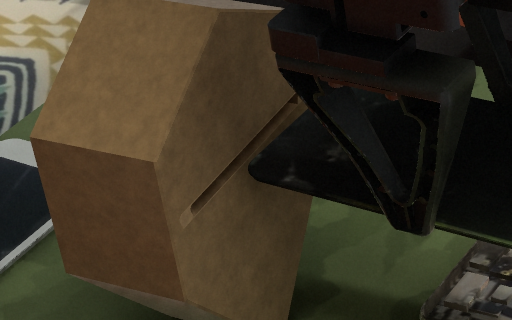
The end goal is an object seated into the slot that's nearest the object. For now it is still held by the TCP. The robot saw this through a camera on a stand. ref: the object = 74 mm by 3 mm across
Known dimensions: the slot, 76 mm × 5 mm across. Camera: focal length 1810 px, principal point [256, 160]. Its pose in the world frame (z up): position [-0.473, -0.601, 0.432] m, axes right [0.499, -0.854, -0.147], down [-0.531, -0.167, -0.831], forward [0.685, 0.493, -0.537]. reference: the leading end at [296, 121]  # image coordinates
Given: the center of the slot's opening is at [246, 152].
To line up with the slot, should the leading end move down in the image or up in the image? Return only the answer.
Down
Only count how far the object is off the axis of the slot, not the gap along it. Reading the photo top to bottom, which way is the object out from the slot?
Toward the top
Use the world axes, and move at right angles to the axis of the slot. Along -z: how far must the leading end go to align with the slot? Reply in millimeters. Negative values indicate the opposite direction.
-4.9
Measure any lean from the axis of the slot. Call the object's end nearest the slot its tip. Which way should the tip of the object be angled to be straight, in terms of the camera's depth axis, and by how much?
Toward the camera, 4°
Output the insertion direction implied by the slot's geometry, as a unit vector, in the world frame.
[0.00, 1.00, 0.00]
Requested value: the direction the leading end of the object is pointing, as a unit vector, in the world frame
[0.08, 1.00, 0.00]
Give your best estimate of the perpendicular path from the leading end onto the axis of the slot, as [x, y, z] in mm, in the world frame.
[-30.0, 0.0, 4.9]
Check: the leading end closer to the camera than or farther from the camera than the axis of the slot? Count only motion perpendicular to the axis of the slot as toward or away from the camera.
Farther
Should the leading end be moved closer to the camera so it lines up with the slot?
Yes
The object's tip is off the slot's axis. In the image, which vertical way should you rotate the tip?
Down
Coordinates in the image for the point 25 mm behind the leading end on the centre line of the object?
[353, 135]
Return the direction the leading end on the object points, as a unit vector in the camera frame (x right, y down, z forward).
[-0.81, -0.21, 0.55]
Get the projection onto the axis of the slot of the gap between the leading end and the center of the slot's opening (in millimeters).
2.8
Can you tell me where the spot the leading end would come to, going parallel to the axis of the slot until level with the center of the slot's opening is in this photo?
[289, 120]
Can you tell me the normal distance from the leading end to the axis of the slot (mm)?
30.4
